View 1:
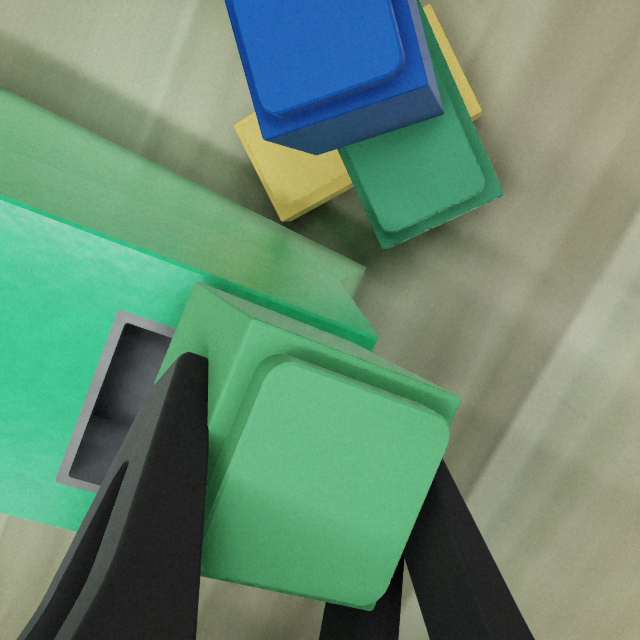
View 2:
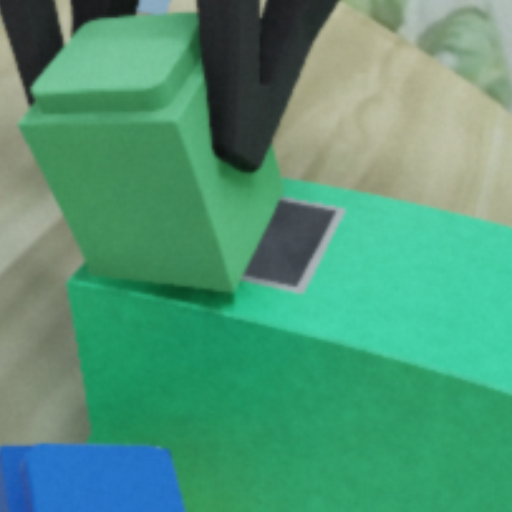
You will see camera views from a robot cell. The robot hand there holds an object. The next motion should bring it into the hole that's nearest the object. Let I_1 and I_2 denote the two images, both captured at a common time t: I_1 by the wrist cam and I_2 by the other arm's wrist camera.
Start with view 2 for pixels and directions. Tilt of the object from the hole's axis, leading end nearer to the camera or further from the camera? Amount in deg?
Further, 8 degrees

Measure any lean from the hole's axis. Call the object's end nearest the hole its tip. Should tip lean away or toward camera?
toward
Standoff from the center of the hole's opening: 5.0 mm

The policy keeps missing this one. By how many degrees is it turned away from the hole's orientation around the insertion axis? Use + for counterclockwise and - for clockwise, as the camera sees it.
-2°

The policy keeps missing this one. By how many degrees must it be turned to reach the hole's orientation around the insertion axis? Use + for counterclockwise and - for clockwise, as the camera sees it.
2°
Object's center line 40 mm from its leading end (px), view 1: (322, 482)

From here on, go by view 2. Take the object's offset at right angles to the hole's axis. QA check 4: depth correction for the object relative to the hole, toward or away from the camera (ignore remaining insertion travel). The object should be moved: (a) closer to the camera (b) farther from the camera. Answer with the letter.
b

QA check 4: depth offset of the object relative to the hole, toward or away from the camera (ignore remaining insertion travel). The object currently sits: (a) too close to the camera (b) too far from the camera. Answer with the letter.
a
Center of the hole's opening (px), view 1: (181, 428)
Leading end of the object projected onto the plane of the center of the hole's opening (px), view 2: (192, 254)
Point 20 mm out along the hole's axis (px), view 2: (239, 145)
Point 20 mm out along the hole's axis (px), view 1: (176, 487)

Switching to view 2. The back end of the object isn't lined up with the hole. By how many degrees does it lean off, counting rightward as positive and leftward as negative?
-11°

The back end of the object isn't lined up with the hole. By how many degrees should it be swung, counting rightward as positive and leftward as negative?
+11°
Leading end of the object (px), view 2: (190, 233)
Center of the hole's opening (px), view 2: (244, 231)
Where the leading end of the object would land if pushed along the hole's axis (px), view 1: (242, 382)
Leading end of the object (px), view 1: (243, 393)
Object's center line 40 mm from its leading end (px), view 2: (124, 64)

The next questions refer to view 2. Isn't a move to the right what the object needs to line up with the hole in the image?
Yes

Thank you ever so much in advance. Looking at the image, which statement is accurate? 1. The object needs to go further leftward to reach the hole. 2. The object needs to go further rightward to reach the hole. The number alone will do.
2
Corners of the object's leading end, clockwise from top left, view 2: (152, 182), (285, 191), (234, 296), (92, 278)

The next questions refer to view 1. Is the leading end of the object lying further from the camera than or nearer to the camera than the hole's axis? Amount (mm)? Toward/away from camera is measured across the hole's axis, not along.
Nearer, 9.2 mm

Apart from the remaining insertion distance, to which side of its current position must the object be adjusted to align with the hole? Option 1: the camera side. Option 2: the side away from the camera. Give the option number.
2

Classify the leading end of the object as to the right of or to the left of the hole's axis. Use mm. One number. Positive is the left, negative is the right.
-11.3
